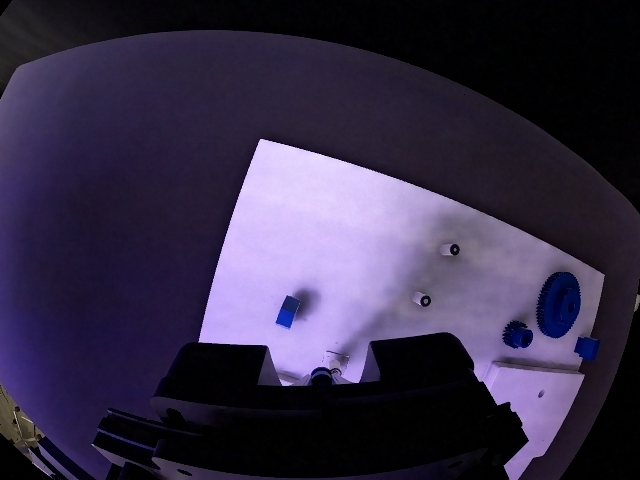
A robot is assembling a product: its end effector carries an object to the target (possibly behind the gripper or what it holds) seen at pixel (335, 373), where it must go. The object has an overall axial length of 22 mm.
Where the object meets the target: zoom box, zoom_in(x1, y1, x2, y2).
zoom_in(280, 330, 380, 430)
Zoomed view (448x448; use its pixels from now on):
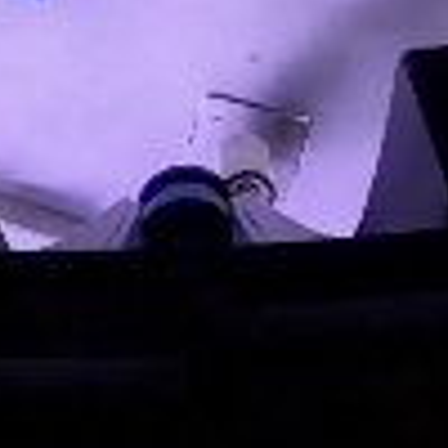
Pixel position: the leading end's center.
[186, 210]
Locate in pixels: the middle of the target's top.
[247, 196]
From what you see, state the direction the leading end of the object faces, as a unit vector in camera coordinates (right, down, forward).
[-0.02, 0.18, 0.98]
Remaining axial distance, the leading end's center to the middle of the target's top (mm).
7 mm
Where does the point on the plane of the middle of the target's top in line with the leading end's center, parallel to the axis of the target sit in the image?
[186, 190]
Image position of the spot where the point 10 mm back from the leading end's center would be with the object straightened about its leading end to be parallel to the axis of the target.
[186, 242]
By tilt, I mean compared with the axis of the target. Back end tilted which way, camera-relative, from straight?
Toward the camera.
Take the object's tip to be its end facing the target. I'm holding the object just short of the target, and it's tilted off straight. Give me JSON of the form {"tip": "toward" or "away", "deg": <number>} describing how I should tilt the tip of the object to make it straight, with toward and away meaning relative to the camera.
{"tip": "toward", "deg": 8}
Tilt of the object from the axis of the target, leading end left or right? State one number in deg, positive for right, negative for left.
-2
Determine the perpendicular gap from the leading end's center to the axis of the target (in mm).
9 mm
